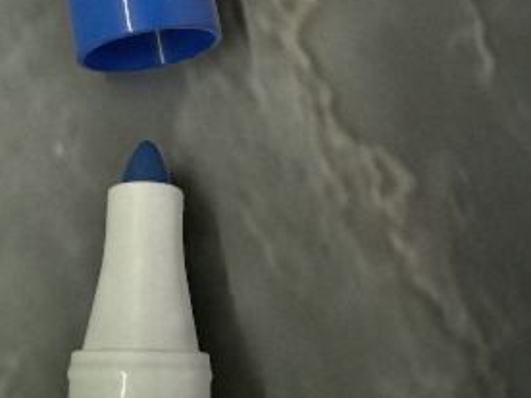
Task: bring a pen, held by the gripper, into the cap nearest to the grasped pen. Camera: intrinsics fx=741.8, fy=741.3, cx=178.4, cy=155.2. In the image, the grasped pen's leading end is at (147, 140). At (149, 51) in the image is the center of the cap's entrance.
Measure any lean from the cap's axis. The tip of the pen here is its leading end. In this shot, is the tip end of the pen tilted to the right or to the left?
It's tilted to the right.
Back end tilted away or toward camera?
toward
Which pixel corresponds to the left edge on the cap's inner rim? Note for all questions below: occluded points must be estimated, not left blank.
(85, 62)
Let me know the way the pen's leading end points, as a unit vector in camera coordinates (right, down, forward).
[0.02, -0.95, 0.30]
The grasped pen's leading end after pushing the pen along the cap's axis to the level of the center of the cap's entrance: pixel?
(131, 54)
